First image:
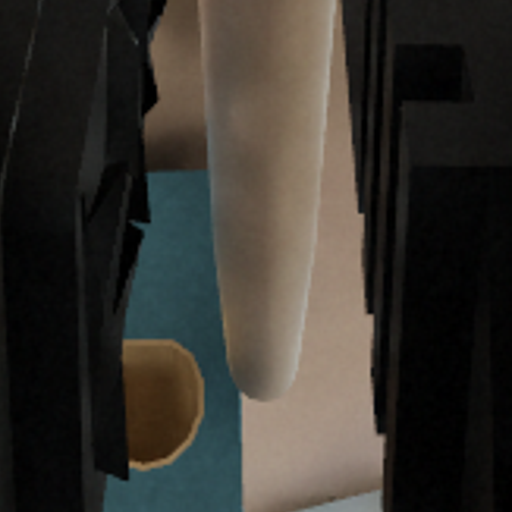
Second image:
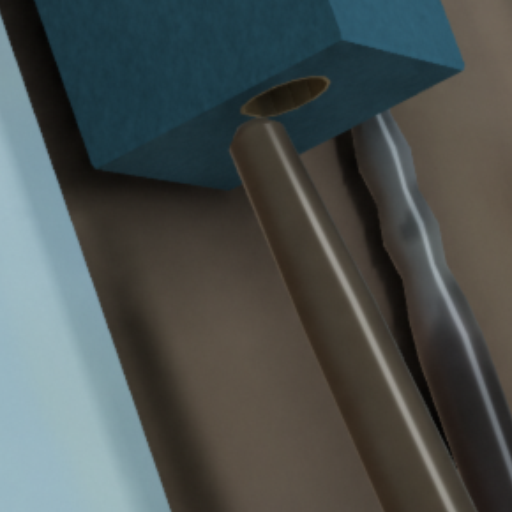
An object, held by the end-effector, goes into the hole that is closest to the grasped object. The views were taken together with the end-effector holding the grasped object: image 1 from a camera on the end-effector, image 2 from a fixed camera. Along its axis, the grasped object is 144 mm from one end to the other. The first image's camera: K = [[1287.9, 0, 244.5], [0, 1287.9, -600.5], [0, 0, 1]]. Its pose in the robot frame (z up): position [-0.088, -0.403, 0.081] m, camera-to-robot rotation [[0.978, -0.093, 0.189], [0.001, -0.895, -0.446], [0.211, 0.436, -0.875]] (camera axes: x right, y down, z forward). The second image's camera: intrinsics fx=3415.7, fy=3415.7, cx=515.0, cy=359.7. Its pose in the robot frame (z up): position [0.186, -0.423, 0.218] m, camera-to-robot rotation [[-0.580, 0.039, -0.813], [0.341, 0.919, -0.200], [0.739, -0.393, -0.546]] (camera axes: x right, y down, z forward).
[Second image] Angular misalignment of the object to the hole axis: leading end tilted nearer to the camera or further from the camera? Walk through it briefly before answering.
If it were straight, the object would be seen about 73° from end-on
It's seen about 71° from end-on
Its rear end leans 73 - 71 = 2° nearer to the camera, so its leading end points further from the camera
Answer: Further
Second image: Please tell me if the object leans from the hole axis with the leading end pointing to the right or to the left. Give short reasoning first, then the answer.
Leading end at (249, 124)
30 mm back along its center line: (373, 393)
If it were straight, that would be at (350, 405)
The difference has a component of 25.2 px to the right
At about 10.36 px/mm, that's 25.2 / 10.36 = 2.4 mm
Its rear end leans asin(2.4 / 30) = 5° that way, so its leading end points to the left
Answer: Left
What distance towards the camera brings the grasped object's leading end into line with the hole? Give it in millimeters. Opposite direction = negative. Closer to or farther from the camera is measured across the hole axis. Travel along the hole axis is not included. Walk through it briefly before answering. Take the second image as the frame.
The second image: leading end at (249, 124), hole at (285, 97)
The first image: leading end at (262, 367), hole at (145, 398)
Let g be the gap along the axis, d the offset away from the second image's camera, and s the offset to the right in the second image
s ≈ -4.3 mm
In the second image it looks 1.3 mm out along the axis: 0.96 g + 0.29 d = 1.3
In the first image it looks 9.6 mm across the axis (right is positive): -0.85 d - 0.53 s = 9.6
Solving: g = 4.0 mm, d = -8.6 mm
Answer: -8.6
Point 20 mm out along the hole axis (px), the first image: (136, 253)
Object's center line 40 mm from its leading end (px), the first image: (265, 84)
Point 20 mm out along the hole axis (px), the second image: (351, 278)
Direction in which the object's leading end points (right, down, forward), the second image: [-0.42, -0.88, 0.23]
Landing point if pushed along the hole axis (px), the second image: (236, 87)
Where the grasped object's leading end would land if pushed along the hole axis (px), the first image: (262, 394)
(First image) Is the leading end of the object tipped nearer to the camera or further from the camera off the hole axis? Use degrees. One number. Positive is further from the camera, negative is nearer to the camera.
5
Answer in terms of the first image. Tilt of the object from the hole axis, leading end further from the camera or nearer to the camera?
Further
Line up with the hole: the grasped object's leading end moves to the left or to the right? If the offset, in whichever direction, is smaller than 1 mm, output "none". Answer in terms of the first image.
Left
